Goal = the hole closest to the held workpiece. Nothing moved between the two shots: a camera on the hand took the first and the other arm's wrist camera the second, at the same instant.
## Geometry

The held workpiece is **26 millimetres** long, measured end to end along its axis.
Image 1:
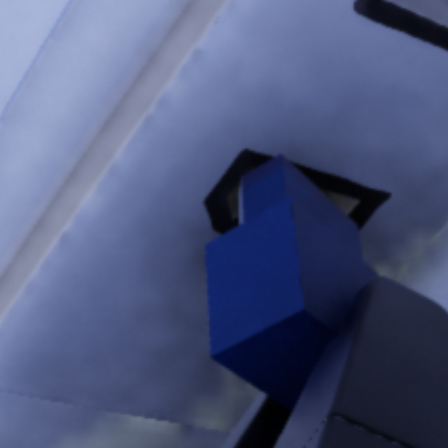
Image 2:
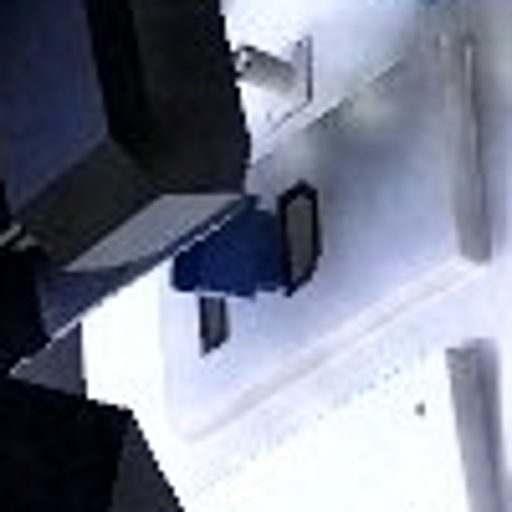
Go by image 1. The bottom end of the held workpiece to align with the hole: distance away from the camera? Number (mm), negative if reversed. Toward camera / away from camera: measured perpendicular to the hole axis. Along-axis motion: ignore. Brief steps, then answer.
Image 1: leading end at (294, 205), hole at (289, 209)
Image 2: leading end at (273, 253), hole at (299, 235)
Let g be the gap along the axis, d the offset away from image 1's camera, and s the offset to the right in image 1
s ≈ 0.7 mm
In image 1 it looks -0.3 mm out along the axis: 0.77 g + 0.63 d = -0.3
In image 2 it looks 5.7 mm across the axis (down is positive): -0.97 d - 0.26 s = 5.7
Solving: g = 4.6 mm, d = -6.1 mm
So: 6.1
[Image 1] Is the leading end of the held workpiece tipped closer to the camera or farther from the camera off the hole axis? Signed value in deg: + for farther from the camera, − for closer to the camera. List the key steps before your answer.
If it were straight, the held workpiece would be seen about 51° from end-on
It's seen about 46° from end-on
Its back end leans 51 - 46 = 5° closer to the camera, so its leading end points farther from the camera
So: 5
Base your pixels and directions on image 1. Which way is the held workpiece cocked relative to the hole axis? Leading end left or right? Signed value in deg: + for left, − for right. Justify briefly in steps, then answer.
Leading end at (294, 205)
20 mm back along its center line: (310, 332)
If it were straight, that would be at (329, 336)
The difference has a component of 17.9 px left
At about 8.86 px/mm, that's 17.9 / 8.86 = 2.0 mm
Its back end leans asin(2.0 / 20) = 6° that way, so its leading end points right
So: -6
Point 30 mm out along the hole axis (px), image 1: (340, 402)
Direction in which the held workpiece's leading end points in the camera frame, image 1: [-0.08, -0.63, 0.78]
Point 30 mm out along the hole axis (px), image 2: (198, 197)
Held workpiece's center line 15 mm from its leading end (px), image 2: (224, 244)
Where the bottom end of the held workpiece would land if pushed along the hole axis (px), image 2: (288, 259)
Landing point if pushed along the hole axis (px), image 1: (287, 178)
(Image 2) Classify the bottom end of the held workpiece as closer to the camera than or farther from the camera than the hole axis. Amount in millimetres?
2.3 mm farther
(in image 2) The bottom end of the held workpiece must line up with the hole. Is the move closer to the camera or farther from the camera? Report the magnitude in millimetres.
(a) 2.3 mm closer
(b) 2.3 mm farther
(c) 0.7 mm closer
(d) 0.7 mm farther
a
